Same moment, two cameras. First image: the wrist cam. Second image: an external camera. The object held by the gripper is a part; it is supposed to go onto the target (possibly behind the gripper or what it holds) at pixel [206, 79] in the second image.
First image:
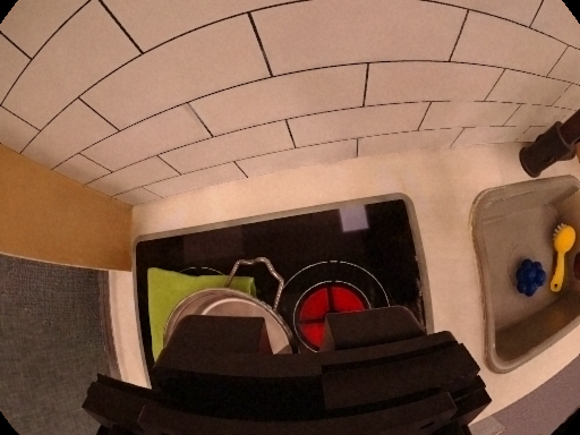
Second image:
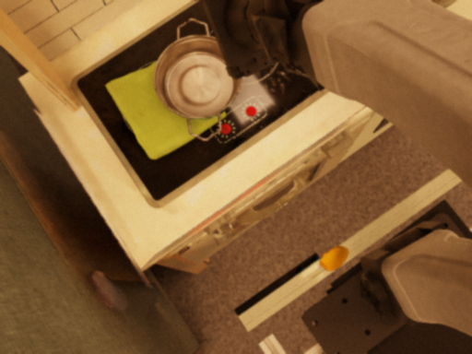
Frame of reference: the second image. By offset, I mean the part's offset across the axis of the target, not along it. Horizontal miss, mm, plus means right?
-8.7 mm
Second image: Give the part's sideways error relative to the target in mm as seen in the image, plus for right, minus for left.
-8.7 mm
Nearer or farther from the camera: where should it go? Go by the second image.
farther
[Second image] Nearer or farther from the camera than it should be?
nearer
